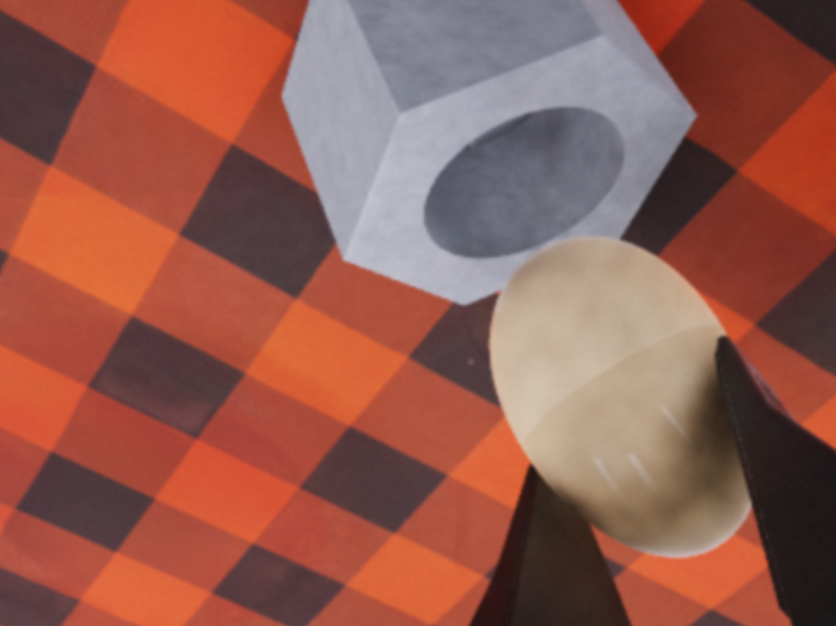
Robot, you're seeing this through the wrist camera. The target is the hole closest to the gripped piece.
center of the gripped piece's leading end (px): (540, 255)
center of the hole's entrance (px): (527, 187)
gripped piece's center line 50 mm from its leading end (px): (674, 471)
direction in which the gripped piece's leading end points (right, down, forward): [-0.51, -0.79, 0.34]
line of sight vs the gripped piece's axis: 72.1°
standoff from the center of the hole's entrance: 16.2 mm
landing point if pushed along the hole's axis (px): (510, 197)
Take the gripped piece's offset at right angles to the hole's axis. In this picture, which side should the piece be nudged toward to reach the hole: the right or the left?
It should be nudged toward the right.
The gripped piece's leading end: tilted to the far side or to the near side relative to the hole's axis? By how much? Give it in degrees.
near side, 13.6°
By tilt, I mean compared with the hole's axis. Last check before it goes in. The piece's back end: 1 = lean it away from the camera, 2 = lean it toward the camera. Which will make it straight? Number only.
2
